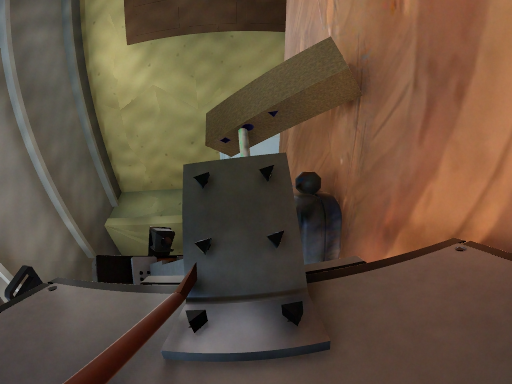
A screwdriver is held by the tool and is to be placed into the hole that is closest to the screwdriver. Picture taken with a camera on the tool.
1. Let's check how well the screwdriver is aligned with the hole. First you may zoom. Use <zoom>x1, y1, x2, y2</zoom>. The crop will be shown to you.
<zoom>180, 80, 280, 180</zoom>
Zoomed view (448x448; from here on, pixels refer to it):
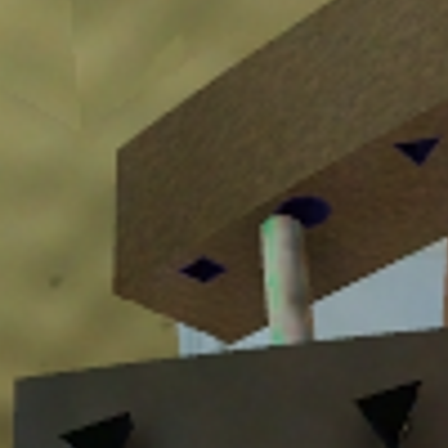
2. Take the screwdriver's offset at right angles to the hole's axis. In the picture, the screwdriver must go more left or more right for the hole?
More right
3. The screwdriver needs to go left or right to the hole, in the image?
Right
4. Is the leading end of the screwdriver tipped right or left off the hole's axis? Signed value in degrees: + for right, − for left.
0
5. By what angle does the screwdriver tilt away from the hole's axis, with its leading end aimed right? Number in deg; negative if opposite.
0
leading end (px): (281, 227)
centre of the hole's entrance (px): (302, 212)
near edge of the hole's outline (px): (301, 198)
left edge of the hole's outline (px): (278, 214)
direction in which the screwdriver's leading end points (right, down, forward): [-0.10, -0.92, 0.37]
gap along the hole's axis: 2 mm
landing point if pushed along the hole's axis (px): (280, 219)
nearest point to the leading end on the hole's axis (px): (303, 220)
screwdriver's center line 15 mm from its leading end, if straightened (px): (286, 296)
